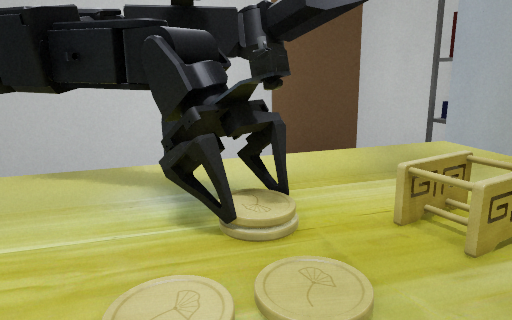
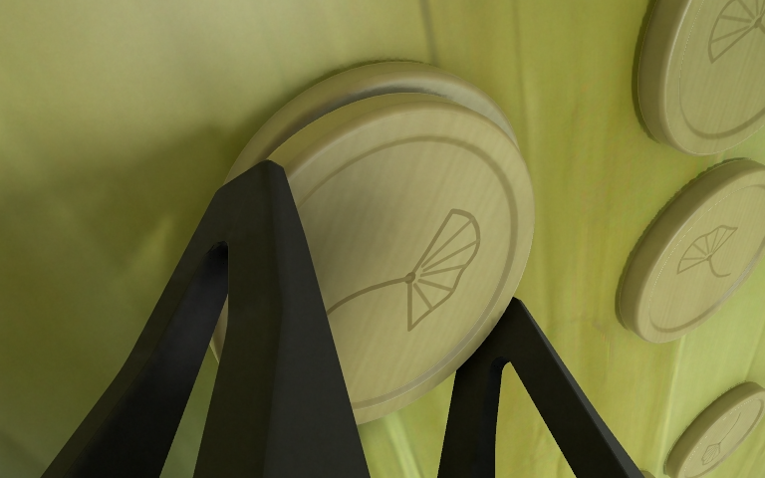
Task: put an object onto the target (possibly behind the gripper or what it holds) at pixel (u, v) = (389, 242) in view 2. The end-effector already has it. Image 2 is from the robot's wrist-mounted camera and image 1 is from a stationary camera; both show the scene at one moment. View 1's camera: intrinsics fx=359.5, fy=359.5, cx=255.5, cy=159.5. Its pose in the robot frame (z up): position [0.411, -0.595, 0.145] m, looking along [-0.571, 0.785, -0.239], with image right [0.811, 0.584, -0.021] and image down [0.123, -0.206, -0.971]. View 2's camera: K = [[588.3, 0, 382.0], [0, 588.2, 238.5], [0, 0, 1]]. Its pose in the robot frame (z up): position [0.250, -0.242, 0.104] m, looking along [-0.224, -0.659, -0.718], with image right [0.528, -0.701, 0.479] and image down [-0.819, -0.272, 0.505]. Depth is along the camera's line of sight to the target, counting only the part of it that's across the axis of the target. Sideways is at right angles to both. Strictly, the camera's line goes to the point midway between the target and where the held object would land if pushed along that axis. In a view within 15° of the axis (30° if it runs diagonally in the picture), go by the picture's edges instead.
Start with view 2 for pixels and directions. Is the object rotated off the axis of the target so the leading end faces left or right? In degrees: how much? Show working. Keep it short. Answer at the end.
Leading end at (375, 264)
10 mm back along its center line: (400, 287)
If it were straight, that would be at (398, 290)
The difference has a component of 3.0 px right
At about 4.81 px/mm, that's 3.0 / 4.81 = 0.6 mm
Its tail end leans asin(0.6 / 10) = 3° that way, so its leading end points left
So: 3° left
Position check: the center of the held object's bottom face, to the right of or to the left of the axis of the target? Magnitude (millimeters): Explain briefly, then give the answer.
Leading end at (375, 264), target at (389, 242)
Gap along the axis ≈ 3.1 mm
Pushed straight on, it lands at (369, 256)
Its miss has a component of 24.8 px left
Scale that way ≈ 4.44 px/mm
Offset = 24.8 / 4.44 = 5.6 mm
So: 5.6 mm left
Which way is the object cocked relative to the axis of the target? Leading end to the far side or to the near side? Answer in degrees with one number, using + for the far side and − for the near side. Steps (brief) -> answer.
If it were straight, the object would be seen about 45° from end-on
It's seen about 44° from end-on
Its tail end leans 45 - 44 = 1° to the near side, so its leading end points to the far side
So: 1
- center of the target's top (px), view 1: (258, 215)
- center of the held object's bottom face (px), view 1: (256, 210)
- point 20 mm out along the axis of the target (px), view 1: (258, 196)
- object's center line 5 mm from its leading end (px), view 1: (256, 205)
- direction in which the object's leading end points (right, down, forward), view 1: [-0.03, 0.96, 0.28]
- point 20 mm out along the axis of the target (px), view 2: (438, 293)
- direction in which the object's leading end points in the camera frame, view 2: [-0.51, -0.45, 0.73]
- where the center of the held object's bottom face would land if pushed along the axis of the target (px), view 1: (256, 213)
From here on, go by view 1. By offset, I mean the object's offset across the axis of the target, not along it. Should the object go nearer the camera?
Yes
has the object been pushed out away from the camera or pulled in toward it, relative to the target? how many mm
pushed out away from the camera, 5.2 mm
